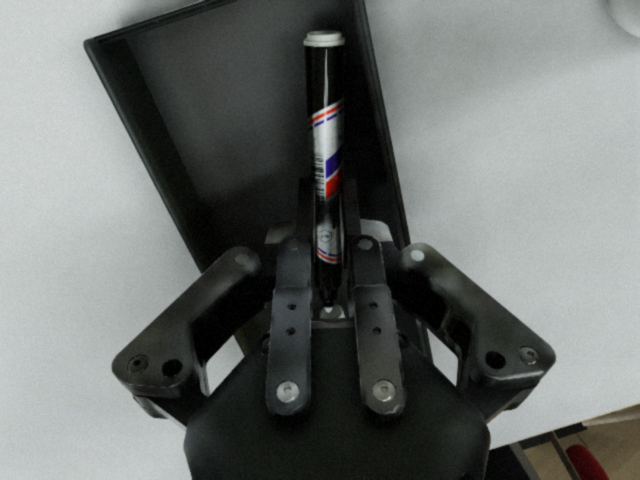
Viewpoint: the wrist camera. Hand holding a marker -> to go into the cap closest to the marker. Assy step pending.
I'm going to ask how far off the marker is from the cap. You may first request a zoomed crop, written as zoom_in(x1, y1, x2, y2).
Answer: zoom_in(270, 260, 370, 360)
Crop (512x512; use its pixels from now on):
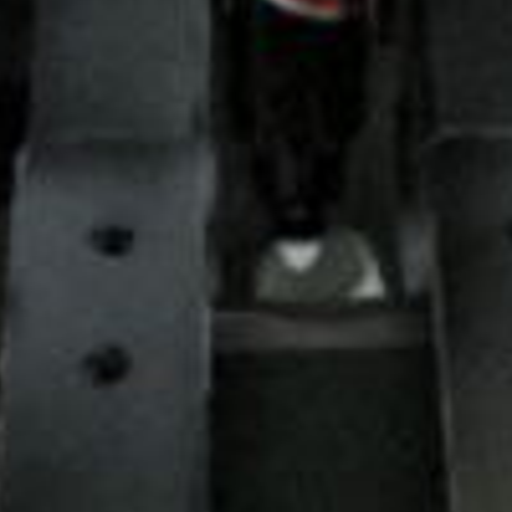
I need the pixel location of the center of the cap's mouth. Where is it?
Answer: [311, 265]
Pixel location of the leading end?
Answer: [299, 266]
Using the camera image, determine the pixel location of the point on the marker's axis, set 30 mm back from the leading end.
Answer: [296, 39]
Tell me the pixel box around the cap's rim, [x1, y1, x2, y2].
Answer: [260, 229, 361, 304]
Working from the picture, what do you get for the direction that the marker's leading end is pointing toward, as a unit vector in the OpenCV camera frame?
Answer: [0.02, 0.84, 0.54]
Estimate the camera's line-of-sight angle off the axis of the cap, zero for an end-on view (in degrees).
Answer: 50°
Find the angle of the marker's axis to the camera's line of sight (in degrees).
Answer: 48°
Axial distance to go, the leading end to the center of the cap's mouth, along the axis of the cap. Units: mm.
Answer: 4.7 mm
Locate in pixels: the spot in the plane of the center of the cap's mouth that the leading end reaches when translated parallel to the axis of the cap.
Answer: [310, 298]
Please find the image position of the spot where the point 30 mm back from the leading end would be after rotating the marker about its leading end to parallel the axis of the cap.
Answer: [221, 47]
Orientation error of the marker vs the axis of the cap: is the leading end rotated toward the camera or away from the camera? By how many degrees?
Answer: away, 3°
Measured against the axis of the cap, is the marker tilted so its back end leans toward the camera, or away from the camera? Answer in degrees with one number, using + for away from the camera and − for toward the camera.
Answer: -3
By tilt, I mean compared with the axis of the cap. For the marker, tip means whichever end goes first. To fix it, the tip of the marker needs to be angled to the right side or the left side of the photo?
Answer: It needs to be angled to the right side.
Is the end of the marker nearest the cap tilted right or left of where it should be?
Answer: left
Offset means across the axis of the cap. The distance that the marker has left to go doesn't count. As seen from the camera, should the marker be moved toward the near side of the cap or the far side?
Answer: far
